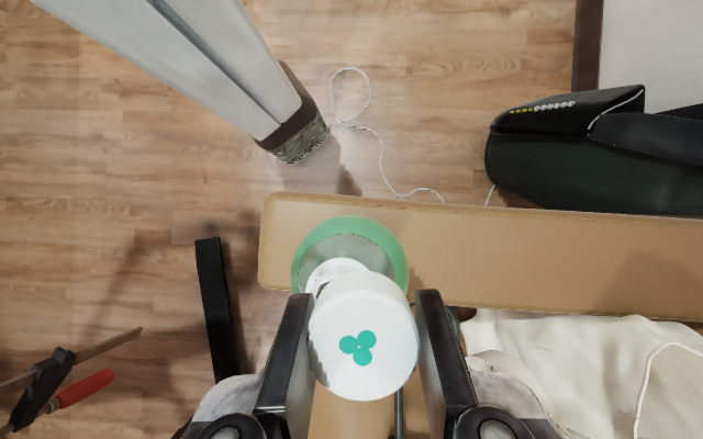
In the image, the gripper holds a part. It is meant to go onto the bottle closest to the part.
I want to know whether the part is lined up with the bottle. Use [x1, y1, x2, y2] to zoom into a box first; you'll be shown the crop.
[240, 180, 460, 400]
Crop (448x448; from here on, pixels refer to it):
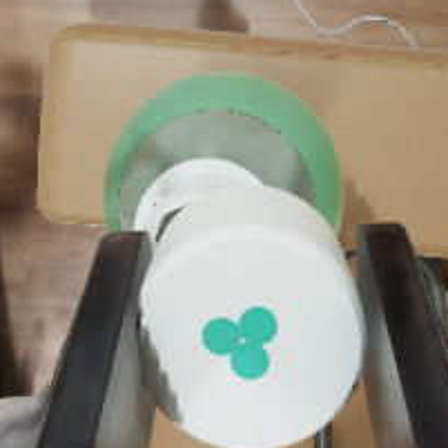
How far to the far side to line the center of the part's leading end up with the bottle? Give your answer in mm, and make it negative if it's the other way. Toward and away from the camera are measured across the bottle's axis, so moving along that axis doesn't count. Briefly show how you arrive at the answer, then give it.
Leading end at (248, 280), bottle at (197, 258)
Gap along the axis ≈ 21.1 mm
Pushed straight on, it lands at (251, 242)
Its miss has a component of 27.1 px to the near side
Scale that way ≈ 5.34 px/mm
Offset = 27.1 / 5.34 = 5.1 mm
So: 5.1
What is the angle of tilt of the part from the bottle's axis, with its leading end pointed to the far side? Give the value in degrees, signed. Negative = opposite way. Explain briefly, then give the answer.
Leading end at (248, 280)
10 mm back along its center line: (249, 311)
If it were straight, that would be at (247, 304)
The difference has a component of 6.7 px to the far side
At about 7.23 px/mm, that's 6.7 / 7.23 = 0.9 mm
Its rear end leans asin(0.9 / 10) = 5° that way, so its leading end points to the near side
So: -5
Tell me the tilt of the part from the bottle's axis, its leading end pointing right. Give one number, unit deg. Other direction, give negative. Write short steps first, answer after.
Leading end at (248, 280)
10 mm back along its center line: (249, 311)
If it were straight, that would be at (247, 304)
The difference has a component of 3.0 px right
At about 7.31 px/mm, that's 3.0 / 7.31 = 0.4 mm
Its rear end leans asin(0.4 / 10) = 2° that way, so its leading end points left
So: -2
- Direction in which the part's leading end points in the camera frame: [0.03, -0.12, 0.99]
